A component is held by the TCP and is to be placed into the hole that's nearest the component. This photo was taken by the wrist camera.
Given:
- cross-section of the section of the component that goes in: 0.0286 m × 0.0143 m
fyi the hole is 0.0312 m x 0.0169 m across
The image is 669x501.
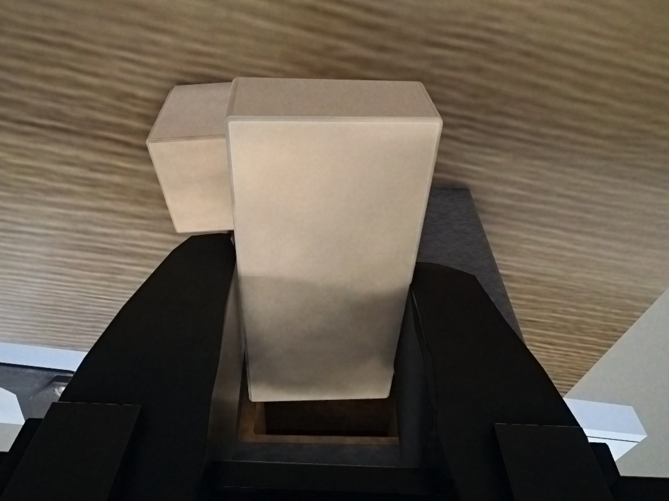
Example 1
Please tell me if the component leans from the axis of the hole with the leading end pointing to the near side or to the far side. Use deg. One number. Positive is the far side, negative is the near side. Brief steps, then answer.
If it were straight, the component would be seen about 34° from end-on
It's seen about 38° from end-on
Its tail end leans 38 - 34 = 4° to the far side, so its leading end points to the near side
So: -4
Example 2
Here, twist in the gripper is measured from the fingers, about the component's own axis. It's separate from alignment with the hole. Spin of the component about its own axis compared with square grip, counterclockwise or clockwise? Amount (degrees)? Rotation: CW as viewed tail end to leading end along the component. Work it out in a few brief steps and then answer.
Across its leading end, its midline runs from (249, 376) to (383, 371)
Square in the fingers, that would run from (250, 371) to (384, 377)
So it's rolled about 6° counterclockwise
So: Counterclockwise, 6 degrees
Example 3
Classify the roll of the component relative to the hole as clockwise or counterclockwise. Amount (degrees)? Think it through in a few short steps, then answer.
Across its leading end, its midline runs from (249, 376) to (383, 371)
Matched to the hole, that would run from (250, 372) to (384, 375)
So it's rolled about 5° counterclockwise
So: Counterclockwise, 5 degrees
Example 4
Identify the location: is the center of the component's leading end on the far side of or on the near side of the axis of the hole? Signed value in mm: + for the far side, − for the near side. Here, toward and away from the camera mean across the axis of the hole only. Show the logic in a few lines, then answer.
Leading end at (317, 374), hole at (332, 397)
Gap along the axis ≈ 1.2 mm
Pushed straight in, it lands at (317, 377)
Its miss has a component of 19.2 px to the far side
Scale that way ≈ 4.13 px/mm
Offset = 19.2 / 4.13 = 4.6 mm
So: 4.6
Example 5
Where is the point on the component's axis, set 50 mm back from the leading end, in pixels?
(330, 164)
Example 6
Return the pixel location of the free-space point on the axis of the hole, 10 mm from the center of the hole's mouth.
(335, 369)
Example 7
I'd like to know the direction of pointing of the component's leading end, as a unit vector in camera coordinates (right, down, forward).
[-0.06, 0.78, 0.62]
